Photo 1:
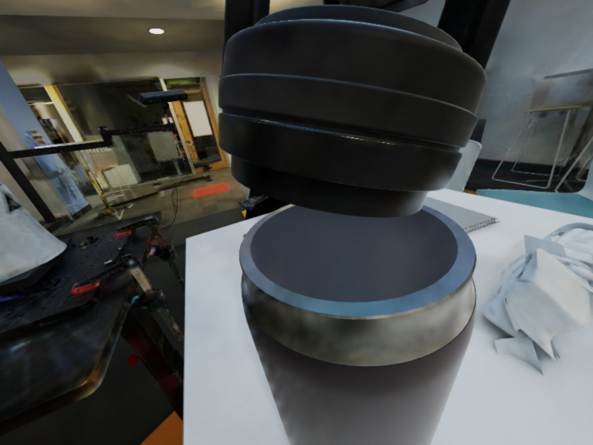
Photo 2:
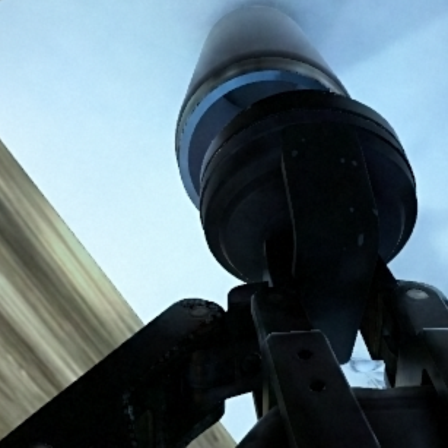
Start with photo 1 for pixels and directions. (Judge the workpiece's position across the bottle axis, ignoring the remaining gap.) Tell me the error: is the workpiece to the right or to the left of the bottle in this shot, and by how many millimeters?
To the left, 5.8 millimeters
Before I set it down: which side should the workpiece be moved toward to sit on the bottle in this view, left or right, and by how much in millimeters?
Right, 5.8 millimeters
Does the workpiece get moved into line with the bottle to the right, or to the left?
right
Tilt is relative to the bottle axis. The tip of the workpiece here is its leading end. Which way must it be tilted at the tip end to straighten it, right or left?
right
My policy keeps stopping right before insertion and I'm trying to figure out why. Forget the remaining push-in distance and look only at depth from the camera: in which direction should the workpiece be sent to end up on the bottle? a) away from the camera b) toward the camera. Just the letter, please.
b
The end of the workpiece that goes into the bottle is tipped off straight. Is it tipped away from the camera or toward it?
toward
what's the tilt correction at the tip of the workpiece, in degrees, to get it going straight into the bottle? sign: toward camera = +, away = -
-3°
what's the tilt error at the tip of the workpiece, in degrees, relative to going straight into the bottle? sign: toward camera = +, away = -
+3°
